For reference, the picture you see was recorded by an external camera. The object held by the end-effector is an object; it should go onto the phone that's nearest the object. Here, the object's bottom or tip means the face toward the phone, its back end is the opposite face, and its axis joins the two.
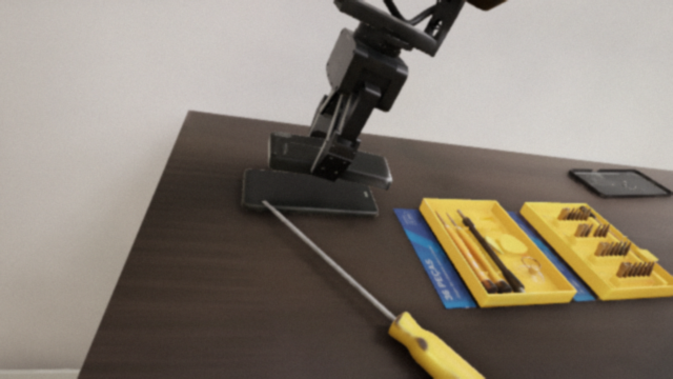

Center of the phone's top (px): [310, 190]
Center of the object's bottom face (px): [327, 165]
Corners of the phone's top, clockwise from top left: [244, 167], [366, 178], [380, 213], [241, 204]
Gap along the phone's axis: 36 mm
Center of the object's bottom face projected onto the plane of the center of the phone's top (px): [321, 192]
